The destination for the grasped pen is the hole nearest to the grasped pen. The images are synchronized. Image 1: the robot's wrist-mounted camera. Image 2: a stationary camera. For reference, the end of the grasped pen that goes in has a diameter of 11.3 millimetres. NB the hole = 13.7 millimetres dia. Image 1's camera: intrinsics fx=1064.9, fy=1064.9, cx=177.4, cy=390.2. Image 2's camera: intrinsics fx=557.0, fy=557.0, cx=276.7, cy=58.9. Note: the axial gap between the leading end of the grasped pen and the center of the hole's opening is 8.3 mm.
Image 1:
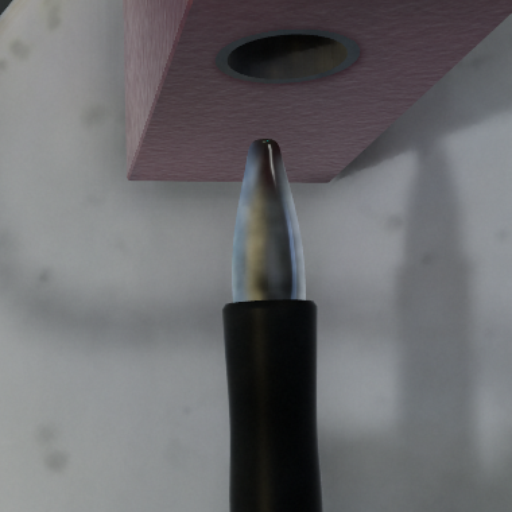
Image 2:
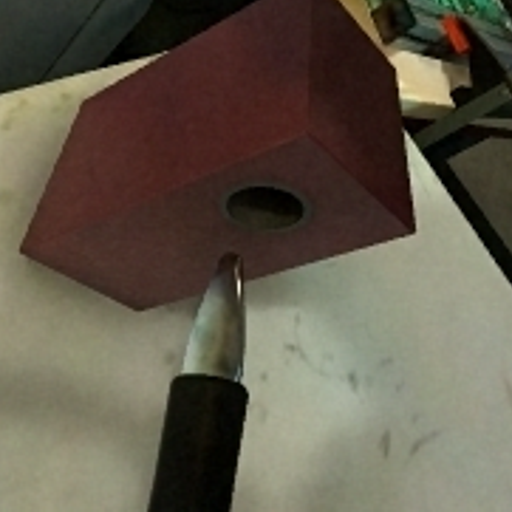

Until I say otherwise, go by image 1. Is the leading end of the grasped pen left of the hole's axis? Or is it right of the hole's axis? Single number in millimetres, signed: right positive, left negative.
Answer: -3.0
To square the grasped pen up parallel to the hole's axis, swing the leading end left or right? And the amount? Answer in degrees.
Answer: right, 1°
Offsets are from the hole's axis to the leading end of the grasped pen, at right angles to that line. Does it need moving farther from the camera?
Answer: No.
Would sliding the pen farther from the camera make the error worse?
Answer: Yes
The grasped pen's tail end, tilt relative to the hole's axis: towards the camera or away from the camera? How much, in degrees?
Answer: away, 4°
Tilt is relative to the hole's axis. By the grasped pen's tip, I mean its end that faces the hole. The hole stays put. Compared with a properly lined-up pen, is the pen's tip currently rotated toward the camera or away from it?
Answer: The tip is rotated 4° toward the camera.
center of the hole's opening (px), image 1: (287, 58)
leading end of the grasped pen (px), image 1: (263, 141)
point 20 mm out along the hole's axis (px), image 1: (292, 230)
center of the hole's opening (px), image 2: (265, 208)
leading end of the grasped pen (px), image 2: (232, 255)
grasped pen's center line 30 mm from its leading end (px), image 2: (195, 479)
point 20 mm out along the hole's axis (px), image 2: (254, 327)
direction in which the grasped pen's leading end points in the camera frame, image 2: [0.10, -0.73, 0.68]
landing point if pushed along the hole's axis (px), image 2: (237, 211)
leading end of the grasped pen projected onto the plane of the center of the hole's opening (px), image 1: (261, 72)
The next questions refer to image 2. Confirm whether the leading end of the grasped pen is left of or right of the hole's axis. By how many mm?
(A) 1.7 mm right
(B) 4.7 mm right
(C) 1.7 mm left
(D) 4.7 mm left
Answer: D
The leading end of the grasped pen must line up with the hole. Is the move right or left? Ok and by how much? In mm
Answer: right, 4.7 mm
